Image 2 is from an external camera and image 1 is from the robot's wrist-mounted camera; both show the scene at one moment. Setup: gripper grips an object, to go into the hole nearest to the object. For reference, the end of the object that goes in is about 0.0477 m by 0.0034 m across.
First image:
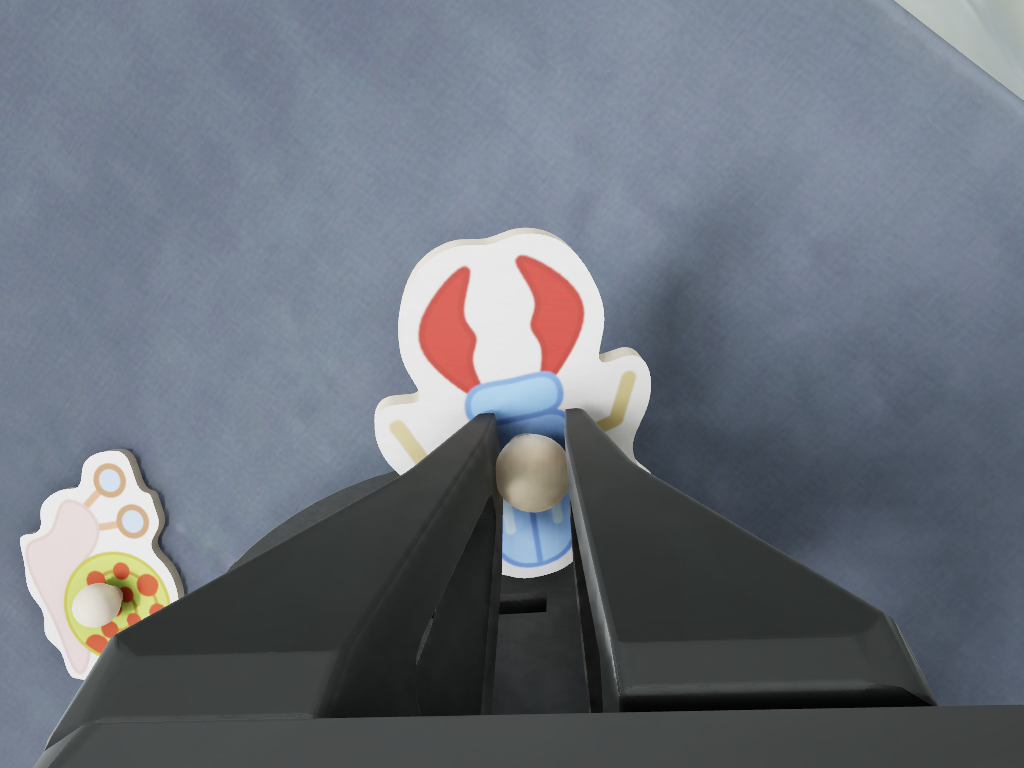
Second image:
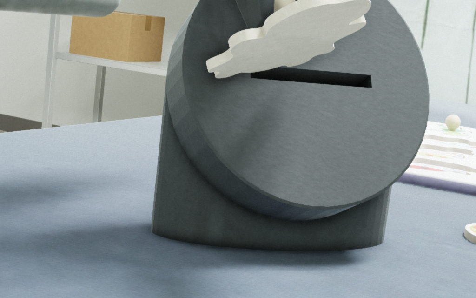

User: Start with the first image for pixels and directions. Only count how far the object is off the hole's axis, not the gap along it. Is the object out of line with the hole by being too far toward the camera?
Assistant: Yes
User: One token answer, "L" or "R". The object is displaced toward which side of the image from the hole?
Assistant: R
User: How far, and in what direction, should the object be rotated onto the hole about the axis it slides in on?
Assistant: 13.9 degrees clockwise
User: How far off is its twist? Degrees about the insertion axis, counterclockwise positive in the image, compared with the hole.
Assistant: +13.9
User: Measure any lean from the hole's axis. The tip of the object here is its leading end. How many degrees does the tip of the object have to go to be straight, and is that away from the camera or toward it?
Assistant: 2.0°, away from the camera
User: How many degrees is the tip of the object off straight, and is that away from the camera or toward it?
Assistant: 2.0°, toward the camera
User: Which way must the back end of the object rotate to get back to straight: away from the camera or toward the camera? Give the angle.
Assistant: Toward the camera, 2.0°
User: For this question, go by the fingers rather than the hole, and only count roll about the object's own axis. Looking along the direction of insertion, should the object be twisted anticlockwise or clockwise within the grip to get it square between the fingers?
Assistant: clockwise
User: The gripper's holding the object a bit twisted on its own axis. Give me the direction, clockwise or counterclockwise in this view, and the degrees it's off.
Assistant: Counterclockwise, 12.9°
